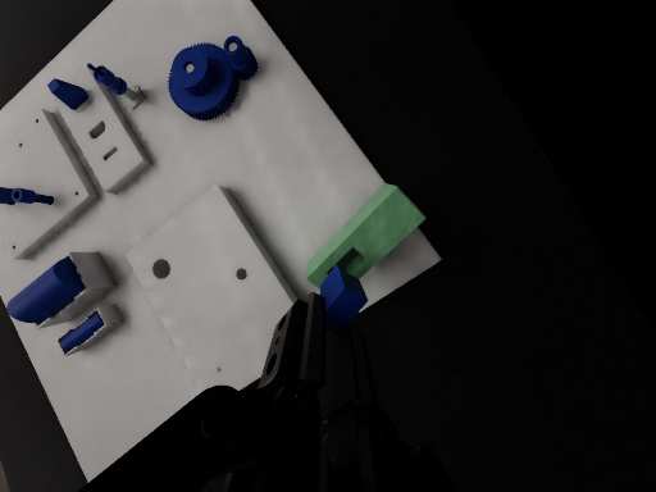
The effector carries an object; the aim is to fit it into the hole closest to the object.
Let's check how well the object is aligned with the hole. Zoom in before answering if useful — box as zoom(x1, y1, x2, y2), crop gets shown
zoom(250, 240, 390, 380)
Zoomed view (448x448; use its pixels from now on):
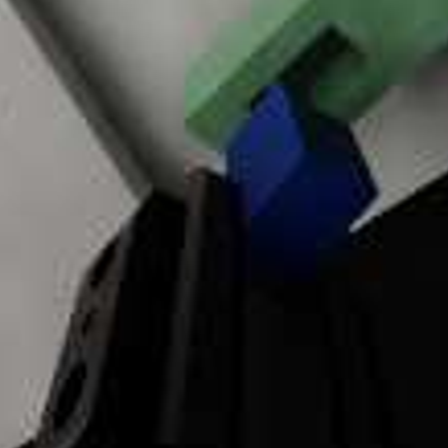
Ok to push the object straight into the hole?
No. Swing the object's rear end 4.0° left and 2.1° closer to the camera, pivoting on its leading end. Roll it 9.0° clockwise, as seen from its rear end. Move the object 8.3 mm right. Then slide it straight in.
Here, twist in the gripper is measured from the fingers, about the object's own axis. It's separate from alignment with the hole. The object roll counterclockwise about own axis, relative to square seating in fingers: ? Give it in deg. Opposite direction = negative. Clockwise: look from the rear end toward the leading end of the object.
1.4
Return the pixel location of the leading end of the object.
[270, 123]
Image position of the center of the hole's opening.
[312, 87]
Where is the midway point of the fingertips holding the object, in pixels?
[234, 274]
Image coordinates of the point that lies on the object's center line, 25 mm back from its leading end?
[293, 226]
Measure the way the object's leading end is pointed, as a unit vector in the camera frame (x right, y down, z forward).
[-0.09, -0.38, 0.92]
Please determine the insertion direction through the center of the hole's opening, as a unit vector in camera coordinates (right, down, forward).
[-0.02, -0.36, 0.93]
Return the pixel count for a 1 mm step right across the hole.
5.5
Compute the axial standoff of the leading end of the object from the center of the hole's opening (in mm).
9.8 mm
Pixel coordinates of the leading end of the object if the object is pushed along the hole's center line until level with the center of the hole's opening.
[267, 96]
